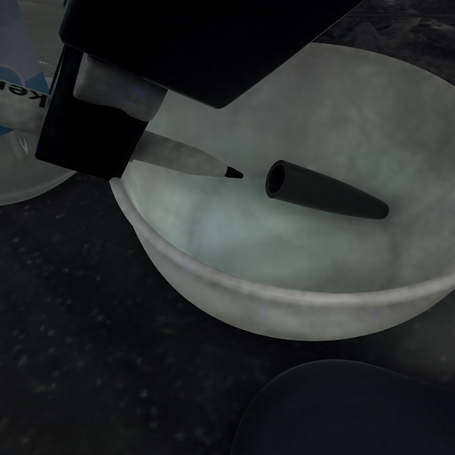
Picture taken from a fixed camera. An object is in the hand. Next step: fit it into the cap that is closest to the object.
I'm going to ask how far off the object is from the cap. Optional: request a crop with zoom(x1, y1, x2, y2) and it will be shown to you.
zoom(170, 100, 310, 240)
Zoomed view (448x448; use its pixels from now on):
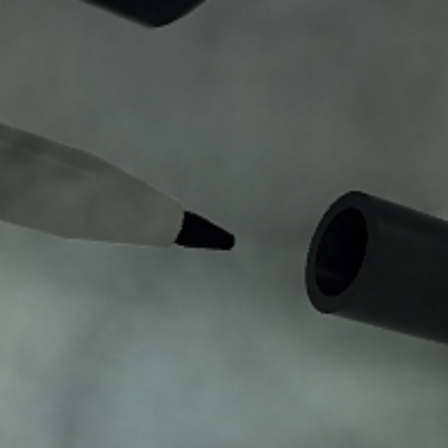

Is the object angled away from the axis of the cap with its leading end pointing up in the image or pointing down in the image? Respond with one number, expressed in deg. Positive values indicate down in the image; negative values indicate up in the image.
0

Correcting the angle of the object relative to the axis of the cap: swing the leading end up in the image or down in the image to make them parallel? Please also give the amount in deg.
0°

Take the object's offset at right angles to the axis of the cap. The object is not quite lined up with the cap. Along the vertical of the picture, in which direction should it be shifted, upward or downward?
Upward

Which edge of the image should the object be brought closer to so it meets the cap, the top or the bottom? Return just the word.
top
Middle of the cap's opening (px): [340, 252]
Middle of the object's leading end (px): [235, 244]
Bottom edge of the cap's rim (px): [326, 296]
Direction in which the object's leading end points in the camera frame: [0.88, 0.21, 0.43]
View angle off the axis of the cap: 59°

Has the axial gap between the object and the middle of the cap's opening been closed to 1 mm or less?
No
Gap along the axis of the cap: 12 mm
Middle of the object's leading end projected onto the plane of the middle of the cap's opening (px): [336, 273]
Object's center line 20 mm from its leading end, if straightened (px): [48, 188]
